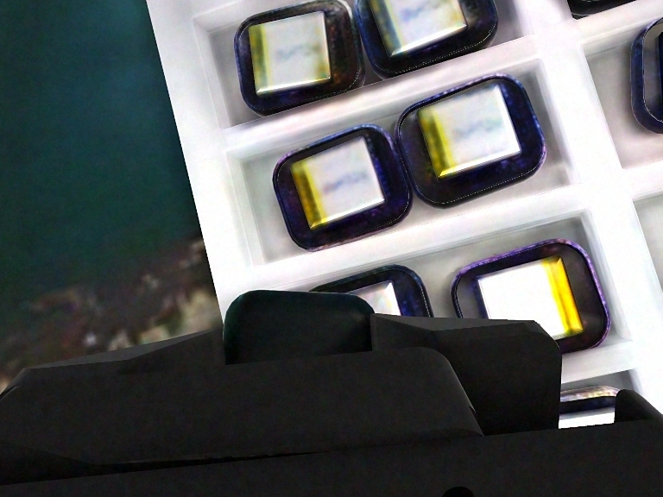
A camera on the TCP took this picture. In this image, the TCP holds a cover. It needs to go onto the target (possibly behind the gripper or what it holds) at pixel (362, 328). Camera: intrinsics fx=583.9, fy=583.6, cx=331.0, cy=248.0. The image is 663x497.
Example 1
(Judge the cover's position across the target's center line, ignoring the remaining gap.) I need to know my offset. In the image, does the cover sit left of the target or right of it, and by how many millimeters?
Left of it, 13.8 mm
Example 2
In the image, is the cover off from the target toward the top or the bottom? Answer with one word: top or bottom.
bottom
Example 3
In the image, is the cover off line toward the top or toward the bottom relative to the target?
Toward the bottom
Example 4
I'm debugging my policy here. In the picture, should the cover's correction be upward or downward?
Upward
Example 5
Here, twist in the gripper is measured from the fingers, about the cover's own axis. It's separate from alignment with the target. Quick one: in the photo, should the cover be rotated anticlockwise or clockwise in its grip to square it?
It should be rotated anticlockwise in its grip.
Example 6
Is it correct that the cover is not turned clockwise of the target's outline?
No
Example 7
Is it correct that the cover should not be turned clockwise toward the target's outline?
Yes
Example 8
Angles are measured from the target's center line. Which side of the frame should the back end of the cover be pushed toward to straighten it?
Left
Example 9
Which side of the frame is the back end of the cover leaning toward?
Right
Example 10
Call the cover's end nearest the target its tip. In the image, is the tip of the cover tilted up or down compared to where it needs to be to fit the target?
down
